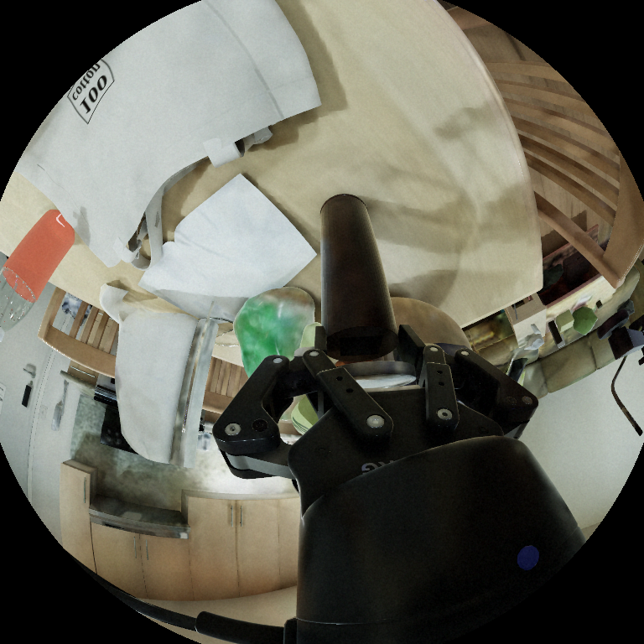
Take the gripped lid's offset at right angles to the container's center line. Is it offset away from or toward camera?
Toward
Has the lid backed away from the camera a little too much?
No
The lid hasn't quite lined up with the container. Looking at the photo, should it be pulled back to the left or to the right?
It should be pulled back to the left.
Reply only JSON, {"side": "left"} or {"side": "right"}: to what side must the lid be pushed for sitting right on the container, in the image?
{"side": "left"}
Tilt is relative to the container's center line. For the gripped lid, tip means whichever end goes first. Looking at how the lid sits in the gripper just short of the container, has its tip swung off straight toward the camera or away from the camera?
Its tip has swung 8° toward the camera.
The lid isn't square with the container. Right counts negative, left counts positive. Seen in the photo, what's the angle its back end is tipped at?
2°
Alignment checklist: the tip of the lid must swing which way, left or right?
left
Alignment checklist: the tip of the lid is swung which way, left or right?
right
